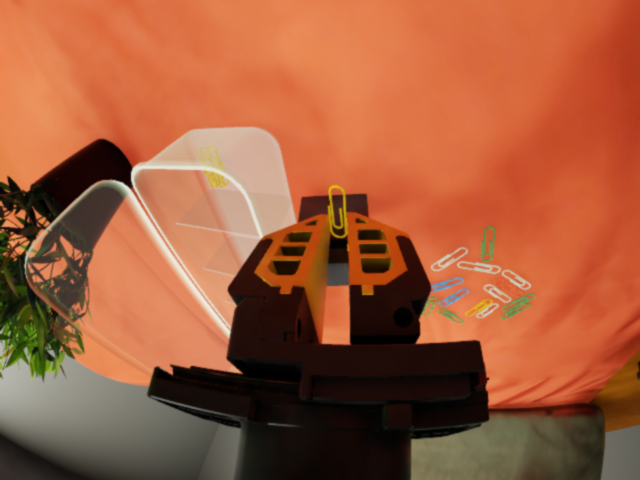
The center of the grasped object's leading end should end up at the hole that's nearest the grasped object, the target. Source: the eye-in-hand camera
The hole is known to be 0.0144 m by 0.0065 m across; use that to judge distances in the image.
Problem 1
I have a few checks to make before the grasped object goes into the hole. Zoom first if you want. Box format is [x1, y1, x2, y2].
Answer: [300, 170, 400, 270]
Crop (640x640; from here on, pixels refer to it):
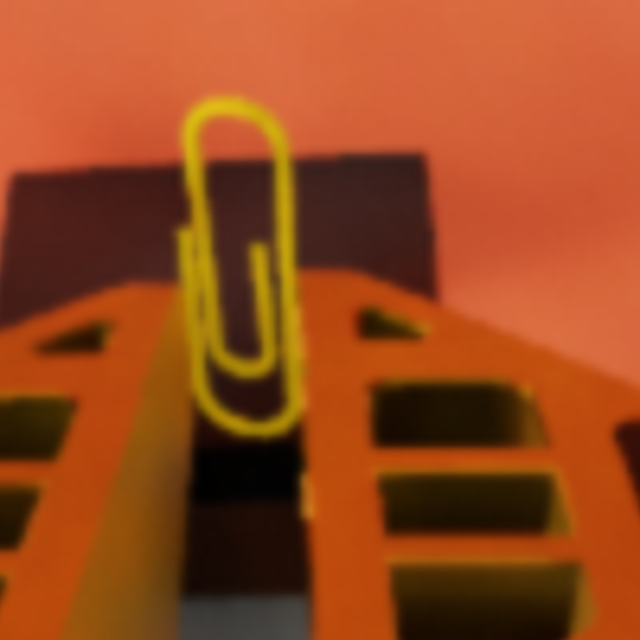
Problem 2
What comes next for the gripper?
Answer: Roll the grasped object 15° counterclockwise, as seen from its back end. Then push it straight in.
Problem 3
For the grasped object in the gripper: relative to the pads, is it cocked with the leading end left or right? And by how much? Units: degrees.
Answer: 1° right
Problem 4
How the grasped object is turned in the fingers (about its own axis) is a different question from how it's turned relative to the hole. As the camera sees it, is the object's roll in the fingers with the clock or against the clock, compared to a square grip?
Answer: with the clock
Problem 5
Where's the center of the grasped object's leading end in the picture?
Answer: (250, 433)
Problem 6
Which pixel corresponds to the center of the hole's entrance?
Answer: (253, 473)
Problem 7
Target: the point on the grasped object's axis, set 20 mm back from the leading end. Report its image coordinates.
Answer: (234, 254)
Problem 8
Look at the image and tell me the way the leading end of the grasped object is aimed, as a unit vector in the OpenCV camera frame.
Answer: [0.11, 0.66, 0.75]
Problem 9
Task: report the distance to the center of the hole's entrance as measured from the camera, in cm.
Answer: 15.8 cm
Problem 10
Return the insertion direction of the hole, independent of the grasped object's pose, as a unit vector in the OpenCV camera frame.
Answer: [0.12, 0.67, 0.73]
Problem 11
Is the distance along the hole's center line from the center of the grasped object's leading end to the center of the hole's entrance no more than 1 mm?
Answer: no
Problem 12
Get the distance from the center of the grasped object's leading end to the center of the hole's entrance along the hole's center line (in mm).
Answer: 4.0
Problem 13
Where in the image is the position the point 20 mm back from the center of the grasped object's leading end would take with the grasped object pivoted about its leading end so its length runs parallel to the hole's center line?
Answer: (231, 251)
